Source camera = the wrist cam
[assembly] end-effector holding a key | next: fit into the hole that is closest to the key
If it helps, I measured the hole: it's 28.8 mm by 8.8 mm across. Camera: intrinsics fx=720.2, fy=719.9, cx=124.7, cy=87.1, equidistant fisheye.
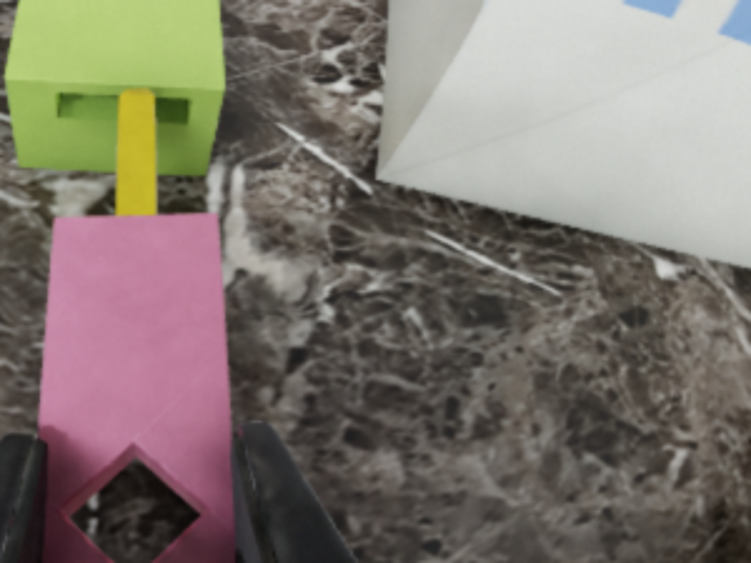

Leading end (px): [137, 95]
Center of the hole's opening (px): [123, 108]
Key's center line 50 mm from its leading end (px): [136, 325]
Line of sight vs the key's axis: 47 degrees
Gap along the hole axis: 3.5 mm
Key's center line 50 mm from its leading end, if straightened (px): [128, 332]
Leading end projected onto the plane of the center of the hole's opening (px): [137, 82]
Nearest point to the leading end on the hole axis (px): [122, 121]

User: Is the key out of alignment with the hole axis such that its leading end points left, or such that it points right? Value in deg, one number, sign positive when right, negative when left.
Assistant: -1

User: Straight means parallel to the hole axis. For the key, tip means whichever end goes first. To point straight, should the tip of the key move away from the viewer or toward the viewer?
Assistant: toward

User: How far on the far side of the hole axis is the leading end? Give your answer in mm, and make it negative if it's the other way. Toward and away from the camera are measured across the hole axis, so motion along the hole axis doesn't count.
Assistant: -8.8

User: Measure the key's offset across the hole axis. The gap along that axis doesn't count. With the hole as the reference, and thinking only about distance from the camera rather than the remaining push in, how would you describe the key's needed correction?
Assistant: Further from the camera

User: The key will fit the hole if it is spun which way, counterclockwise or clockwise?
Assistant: clockwise

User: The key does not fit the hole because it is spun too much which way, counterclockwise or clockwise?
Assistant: counterclockwise

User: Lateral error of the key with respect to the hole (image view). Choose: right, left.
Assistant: Right

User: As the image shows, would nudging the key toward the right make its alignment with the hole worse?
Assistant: Yes
